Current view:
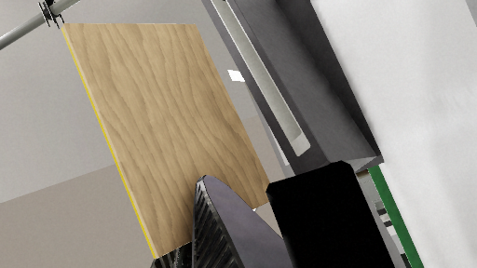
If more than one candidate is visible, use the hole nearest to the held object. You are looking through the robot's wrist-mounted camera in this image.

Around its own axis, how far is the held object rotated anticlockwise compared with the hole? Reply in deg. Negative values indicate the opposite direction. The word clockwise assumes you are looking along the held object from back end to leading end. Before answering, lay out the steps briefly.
Across its leading end, its midline runs from [193, 25] to [275, 198]
Matched to the hole, that would run from [185, 37] to [287, 191]
So it's rolled about 11° clockwise
Final answer: -11
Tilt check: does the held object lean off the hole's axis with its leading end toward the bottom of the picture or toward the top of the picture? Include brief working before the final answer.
Leading end at [232, 108]
50 mm back along its center line: [106, 135]
If it were straight, that would be at [100, 104]
The difference has a component of 29.5 px toward the bottom of the picture
At about 3.57 px/mm, that's 29.5 / 3.57 = 8.3 mm
Its back end leans asin(8.3 / 50) = 10° that way, so its leading end points toward the top of the picture
Final answer: Up
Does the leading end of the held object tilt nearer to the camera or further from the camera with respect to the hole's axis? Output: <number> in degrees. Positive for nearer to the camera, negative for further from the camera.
-4
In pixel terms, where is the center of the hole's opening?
[250, 56]
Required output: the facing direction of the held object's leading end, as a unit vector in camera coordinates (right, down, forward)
[0.69, -0.20, 0.70]
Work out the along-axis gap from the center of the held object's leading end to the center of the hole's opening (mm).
8.5 mm
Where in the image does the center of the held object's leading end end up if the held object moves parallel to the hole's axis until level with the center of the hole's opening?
[248, 109]
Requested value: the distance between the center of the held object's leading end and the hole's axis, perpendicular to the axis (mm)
19.9 mm
